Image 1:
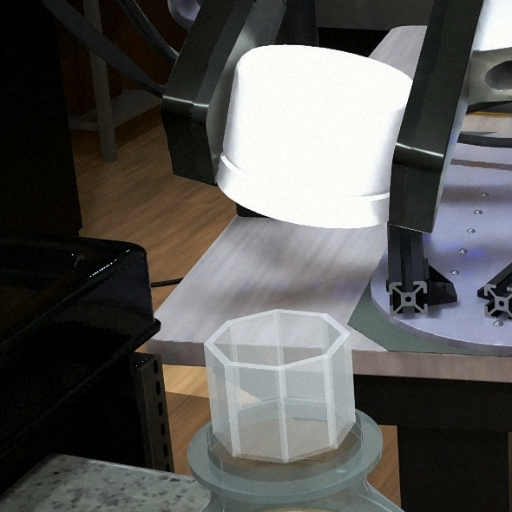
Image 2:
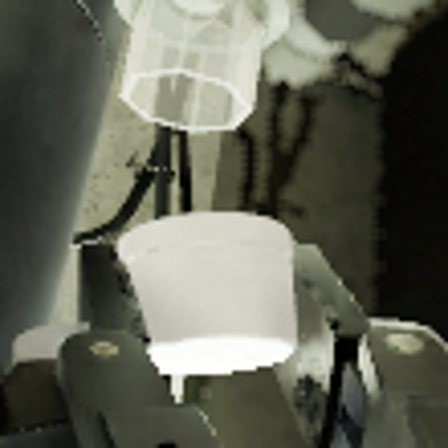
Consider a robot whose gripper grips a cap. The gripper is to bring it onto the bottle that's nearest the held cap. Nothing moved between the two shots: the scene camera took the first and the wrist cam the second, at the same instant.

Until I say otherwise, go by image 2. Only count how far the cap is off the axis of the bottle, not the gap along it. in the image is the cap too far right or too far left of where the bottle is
too far right
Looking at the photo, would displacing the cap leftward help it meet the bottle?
Yes
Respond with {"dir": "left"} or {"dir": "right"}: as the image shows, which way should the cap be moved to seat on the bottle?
{"dir": "left"}
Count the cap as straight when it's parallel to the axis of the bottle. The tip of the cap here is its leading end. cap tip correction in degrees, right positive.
12
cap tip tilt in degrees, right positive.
-12
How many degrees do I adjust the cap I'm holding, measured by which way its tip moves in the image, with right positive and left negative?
12°
